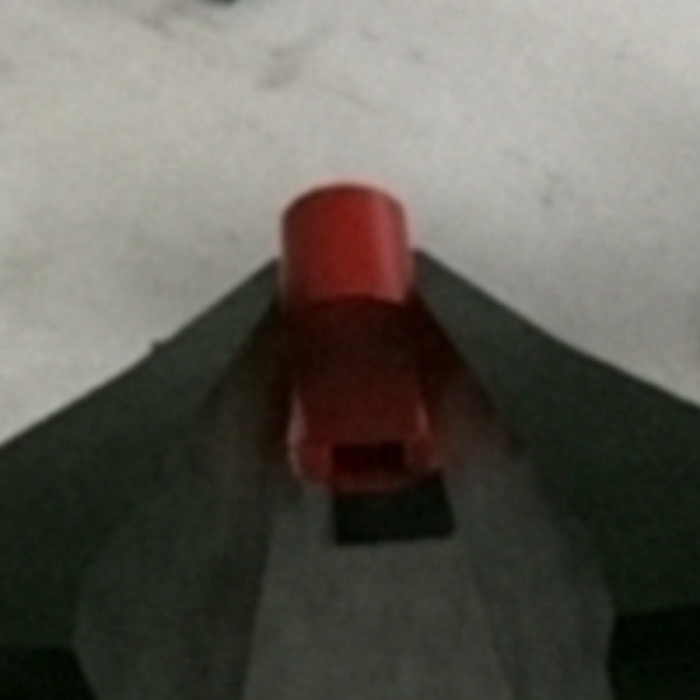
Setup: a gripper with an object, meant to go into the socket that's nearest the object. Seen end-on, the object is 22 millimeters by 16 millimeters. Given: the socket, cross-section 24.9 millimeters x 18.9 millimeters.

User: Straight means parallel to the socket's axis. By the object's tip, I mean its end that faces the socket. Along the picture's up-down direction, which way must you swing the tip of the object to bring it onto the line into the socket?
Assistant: Upward
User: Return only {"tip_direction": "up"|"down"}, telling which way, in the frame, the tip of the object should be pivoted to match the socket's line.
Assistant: {"tip_direction": "up"}
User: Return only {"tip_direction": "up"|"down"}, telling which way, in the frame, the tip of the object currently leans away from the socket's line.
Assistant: {"tip_direction": "down"}
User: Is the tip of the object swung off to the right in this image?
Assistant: No.
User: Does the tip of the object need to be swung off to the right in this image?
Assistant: Yes.
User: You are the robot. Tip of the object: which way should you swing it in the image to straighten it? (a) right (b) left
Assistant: a
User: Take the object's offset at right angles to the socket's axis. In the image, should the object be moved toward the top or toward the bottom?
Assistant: Bottom
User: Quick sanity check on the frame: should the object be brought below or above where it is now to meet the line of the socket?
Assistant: Below
